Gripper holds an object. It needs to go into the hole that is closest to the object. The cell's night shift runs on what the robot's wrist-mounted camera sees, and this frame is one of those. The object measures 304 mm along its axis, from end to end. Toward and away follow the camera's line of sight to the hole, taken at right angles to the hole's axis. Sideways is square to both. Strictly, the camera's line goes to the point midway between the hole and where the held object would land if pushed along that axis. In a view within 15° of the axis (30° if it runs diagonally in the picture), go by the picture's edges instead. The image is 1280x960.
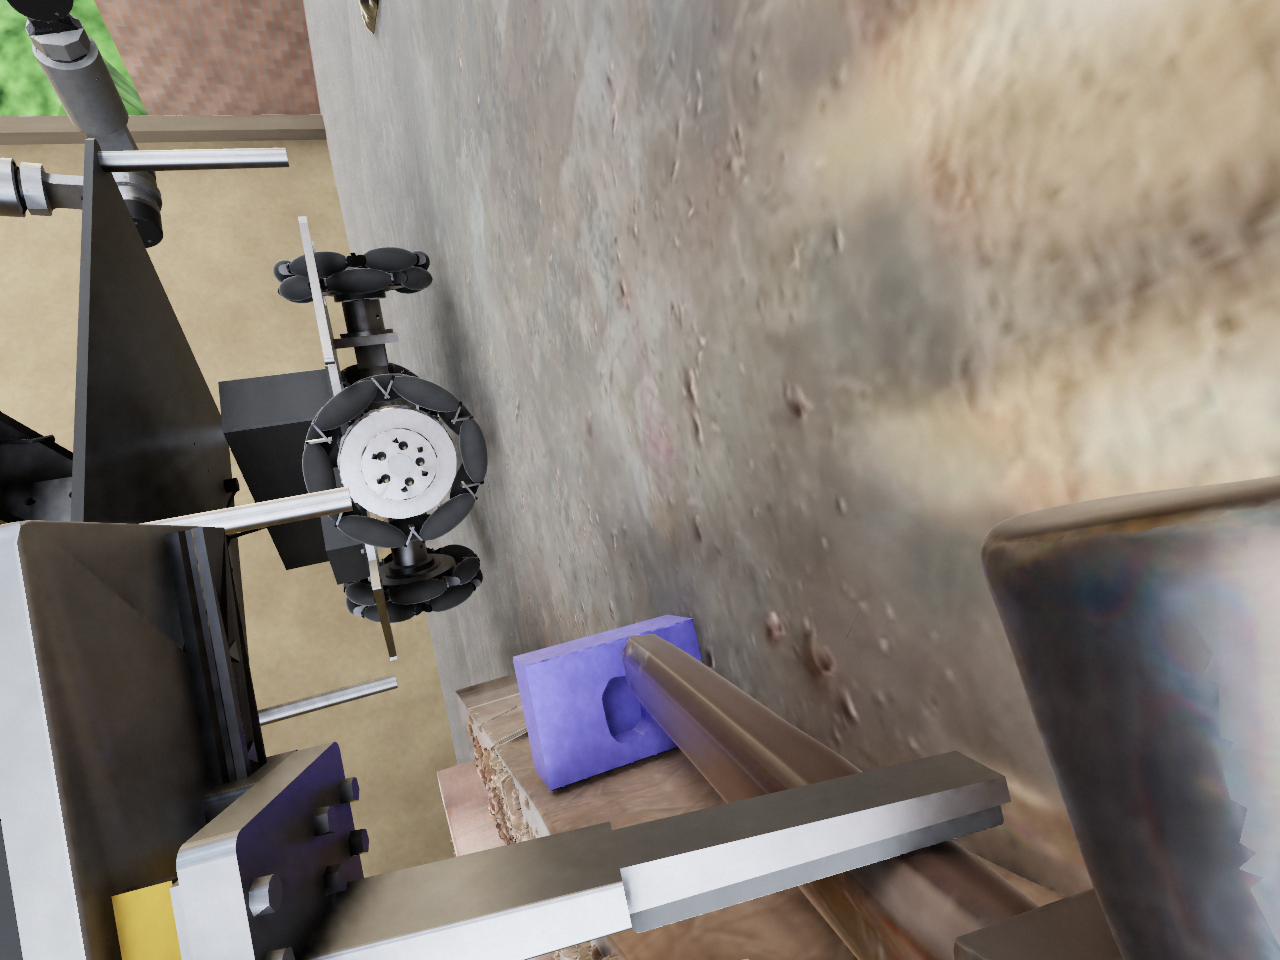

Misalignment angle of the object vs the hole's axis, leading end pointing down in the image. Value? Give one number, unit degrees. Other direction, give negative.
-6

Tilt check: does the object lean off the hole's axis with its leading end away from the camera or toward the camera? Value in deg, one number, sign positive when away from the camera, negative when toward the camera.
8

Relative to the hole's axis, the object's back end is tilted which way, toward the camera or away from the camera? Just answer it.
toward
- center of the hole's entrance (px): (627, 707)
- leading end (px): (645, 663)
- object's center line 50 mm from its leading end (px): (667, 683)
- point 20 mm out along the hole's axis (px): (641, 715)
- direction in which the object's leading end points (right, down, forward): [-0.17, 0.09, 0.98]
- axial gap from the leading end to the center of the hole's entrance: 0.8 cm
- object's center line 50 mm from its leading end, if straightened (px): (687, 678)
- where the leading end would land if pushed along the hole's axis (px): (639, 661)
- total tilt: 10°
